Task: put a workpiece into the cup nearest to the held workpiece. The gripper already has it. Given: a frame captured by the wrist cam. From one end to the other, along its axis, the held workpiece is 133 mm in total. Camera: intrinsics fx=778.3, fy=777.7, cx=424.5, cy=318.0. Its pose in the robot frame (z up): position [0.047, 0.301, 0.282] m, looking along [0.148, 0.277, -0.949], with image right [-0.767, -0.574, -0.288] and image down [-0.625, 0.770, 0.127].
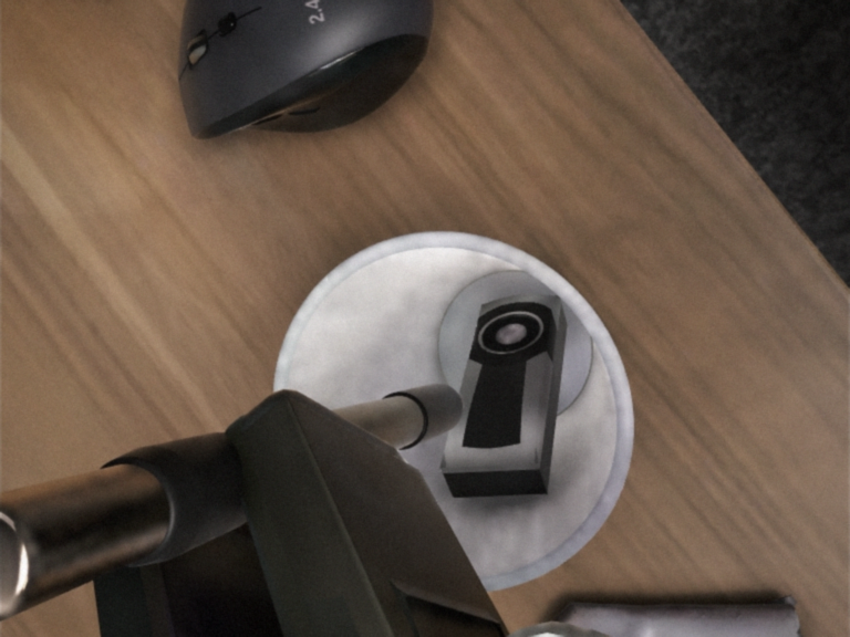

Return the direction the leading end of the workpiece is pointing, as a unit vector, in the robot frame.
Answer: [-0.05, 0.18, -0.98]

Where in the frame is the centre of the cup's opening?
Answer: (440, 418)

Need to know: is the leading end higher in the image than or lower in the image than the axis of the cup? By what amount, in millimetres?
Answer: Higher, 8.2 mm

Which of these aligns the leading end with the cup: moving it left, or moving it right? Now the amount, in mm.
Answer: Left, 7.9 mm

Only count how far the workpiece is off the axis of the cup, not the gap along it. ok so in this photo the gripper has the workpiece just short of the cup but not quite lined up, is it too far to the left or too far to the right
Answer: too far to the right

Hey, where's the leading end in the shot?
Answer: (456, 401)

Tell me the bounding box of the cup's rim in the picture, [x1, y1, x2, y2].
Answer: [284, 246, 616, 581]

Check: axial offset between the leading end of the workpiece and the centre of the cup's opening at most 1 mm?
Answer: No

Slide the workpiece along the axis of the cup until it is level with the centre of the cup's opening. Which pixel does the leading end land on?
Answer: (472, 387)

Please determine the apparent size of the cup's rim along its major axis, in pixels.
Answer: 349 px

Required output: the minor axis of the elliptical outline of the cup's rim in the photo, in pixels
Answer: 319 px

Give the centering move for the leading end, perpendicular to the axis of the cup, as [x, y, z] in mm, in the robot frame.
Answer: [1.4, 11.3, 0.0]

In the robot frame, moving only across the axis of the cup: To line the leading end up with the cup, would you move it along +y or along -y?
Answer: +y

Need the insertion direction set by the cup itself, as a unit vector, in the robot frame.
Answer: [0.00, 0.00, -1.00]

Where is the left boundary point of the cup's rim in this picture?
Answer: (282, 406)

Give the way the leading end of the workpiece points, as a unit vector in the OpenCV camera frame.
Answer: [0.22, 0.04, 0.97]

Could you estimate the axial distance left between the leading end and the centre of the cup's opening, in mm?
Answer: 15.3 mm

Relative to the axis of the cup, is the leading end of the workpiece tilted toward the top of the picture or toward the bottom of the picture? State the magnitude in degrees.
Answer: Down, 10 degrees

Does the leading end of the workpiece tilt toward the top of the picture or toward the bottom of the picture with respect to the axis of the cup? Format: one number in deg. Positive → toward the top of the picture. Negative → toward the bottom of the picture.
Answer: -10

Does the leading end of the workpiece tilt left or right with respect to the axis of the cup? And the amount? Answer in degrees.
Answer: Left, 4 degrees

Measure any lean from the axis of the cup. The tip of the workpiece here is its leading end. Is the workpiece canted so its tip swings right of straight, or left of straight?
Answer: Left
